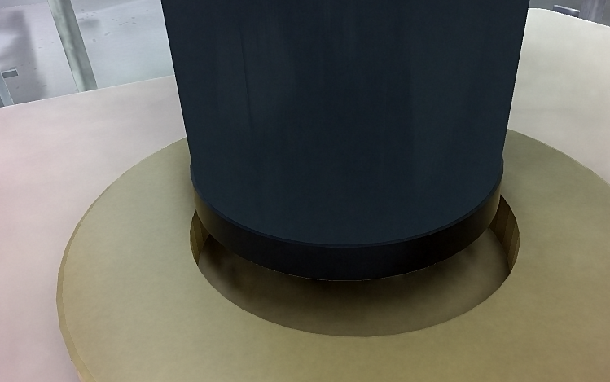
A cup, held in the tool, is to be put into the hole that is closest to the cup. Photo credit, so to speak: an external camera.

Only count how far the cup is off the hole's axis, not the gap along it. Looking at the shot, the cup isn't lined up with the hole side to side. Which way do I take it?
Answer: Right

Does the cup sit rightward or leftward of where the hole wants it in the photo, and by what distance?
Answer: Leftward, 1.8 mm

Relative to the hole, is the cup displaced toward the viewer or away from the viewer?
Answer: Away from the viewer
